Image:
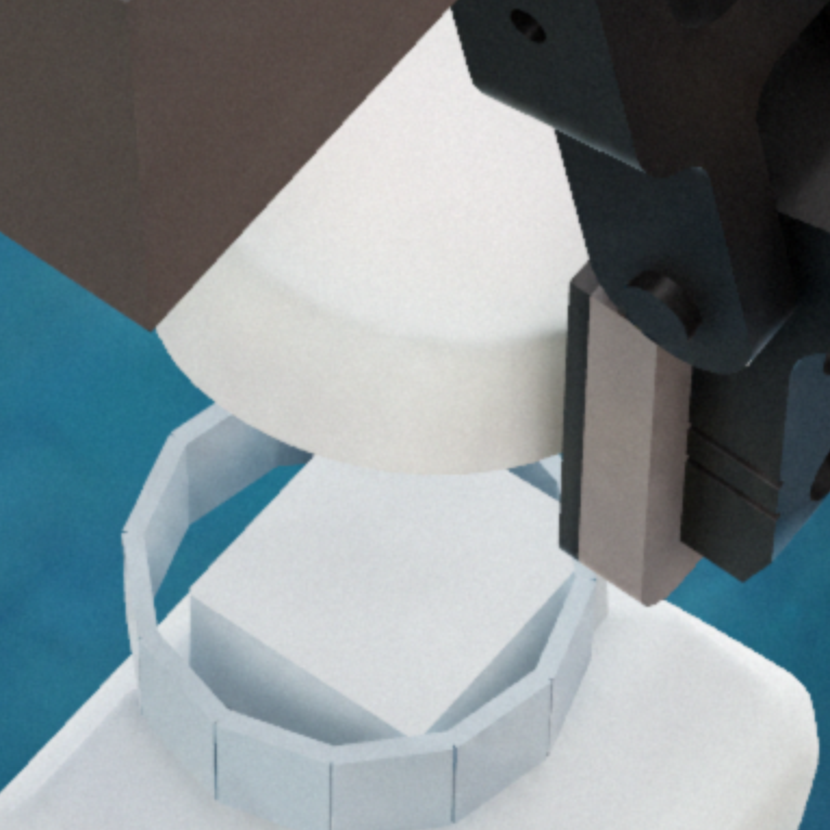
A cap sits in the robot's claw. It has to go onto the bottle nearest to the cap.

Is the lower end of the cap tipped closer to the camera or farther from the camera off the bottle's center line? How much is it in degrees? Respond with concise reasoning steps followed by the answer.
If it were straight, the cap would be seen about 32° from end-on
It's seen about 40° from end-on
Its rear end leans 40 - 32 = 8° farther from the camera, so its lower end points closer to the camera
Answer: 8 deg closer

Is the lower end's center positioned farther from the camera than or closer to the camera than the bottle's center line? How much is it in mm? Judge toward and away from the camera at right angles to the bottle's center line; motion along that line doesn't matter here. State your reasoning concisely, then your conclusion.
Lower end at (420, 266), bottle at (363, 555)
Gap along the axis ≈ 30.0 mm
Pushed straight on, it lands at (414, 499)
Its miss has a component of 56.7 px farther from the camera
Scale that way ≈ 12.71 px/mm
Offset = 56.7 / 12.71 = 4.5 mm
Answer: 4.5 mm farther
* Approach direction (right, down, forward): [-0.07, 0.53, 0.84]
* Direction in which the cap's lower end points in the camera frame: [-0.18, 0.63, 0.76]
